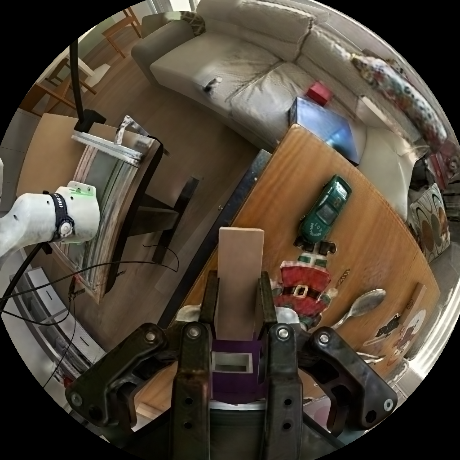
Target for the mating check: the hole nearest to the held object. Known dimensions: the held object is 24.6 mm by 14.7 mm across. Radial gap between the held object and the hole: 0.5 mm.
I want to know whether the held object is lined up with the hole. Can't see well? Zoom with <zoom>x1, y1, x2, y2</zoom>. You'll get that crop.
<zoom>130, 210, 350, 430</zoom>
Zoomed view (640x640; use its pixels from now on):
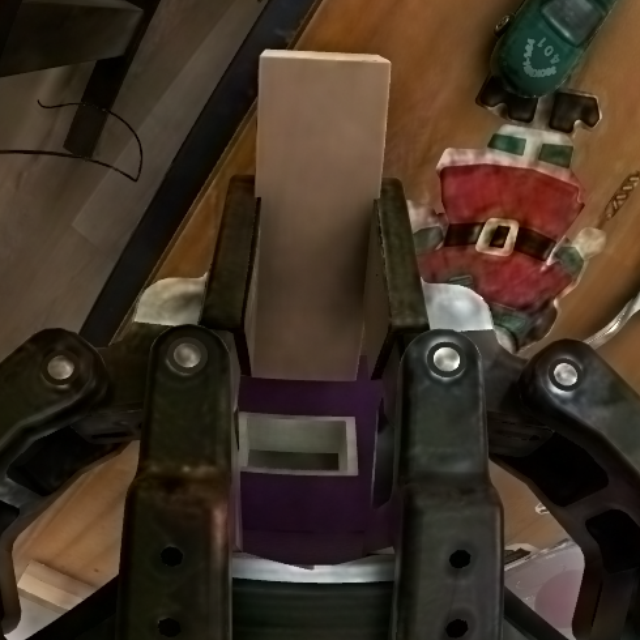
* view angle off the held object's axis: 49 deg
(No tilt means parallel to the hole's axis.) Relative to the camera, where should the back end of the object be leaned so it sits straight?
Toward the camera
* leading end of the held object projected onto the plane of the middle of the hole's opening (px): (300, 400)
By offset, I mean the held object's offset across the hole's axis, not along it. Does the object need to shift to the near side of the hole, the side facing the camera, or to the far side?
near
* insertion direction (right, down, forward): [-0.03, 0.96, 0.28]
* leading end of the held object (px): (303, 361)
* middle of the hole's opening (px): (295, 444)
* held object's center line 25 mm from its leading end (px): (309, 278)
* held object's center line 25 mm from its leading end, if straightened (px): (309, 291)
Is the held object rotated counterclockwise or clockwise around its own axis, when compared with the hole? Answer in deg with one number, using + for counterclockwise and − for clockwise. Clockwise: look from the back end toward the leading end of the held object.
1
